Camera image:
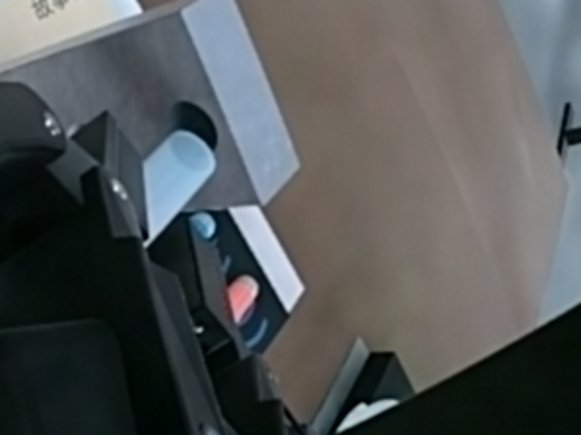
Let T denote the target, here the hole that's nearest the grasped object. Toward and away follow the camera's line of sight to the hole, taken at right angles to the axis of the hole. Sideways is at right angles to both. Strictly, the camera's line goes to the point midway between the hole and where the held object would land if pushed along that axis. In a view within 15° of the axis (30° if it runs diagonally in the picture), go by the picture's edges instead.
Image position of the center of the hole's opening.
[190, 129]

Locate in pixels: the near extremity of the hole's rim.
[208, 114]

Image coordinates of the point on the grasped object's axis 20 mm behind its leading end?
[148, 199]

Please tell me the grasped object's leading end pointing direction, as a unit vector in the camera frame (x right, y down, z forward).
[0.61, -0.62, 0.50]

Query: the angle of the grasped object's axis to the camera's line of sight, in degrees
54.3°

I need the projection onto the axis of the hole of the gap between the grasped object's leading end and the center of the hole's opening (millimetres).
2.0 mm

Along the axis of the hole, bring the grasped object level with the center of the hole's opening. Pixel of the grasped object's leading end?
[195, 150]

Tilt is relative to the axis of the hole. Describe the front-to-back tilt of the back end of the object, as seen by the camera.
Leaning away from the camera

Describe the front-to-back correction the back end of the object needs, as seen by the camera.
Leaning toward the camera

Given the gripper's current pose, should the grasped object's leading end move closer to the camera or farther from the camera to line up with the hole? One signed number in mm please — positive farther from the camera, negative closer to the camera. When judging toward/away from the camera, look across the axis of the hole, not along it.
-3.7

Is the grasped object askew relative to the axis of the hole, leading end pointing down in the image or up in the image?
Up

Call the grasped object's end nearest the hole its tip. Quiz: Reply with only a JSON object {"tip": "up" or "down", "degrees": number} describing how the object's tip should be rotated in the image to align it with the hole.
{"tip": "down", "degrees": 5.2}

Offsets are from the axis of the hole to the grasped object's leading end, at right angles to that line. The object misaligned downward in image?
Yes
